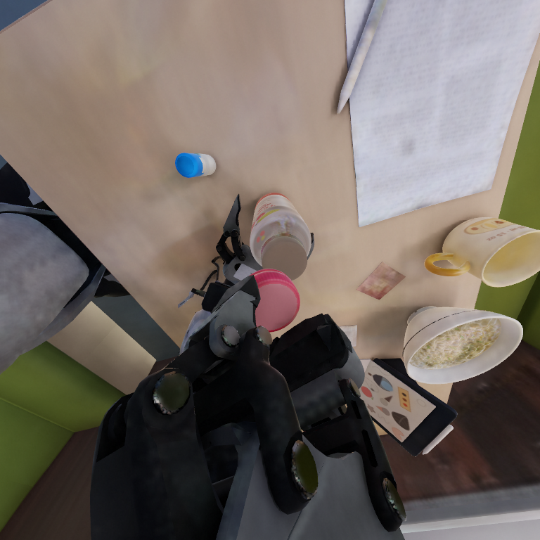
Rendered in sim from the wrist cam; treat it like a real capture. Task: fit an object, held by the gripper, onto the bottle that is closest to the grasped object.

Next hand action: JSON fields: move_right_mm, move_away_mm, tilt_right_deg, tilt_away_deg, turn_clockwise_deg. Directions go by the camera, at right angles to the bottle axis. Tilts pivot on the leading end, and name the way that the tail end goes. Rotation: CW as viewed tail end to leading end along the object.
{"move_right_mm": 16.5, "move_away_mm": -10.6, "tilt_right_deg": -12, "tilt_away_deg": 9, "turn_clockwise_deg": 0}
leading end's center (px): (266, 295)
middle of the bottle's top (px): (284, 263)
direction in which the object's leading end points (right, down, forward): [-0.22, -0.33, 0.92]
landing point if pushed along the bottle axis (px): (266, 276)
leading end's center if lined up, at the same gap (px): (288, 280)
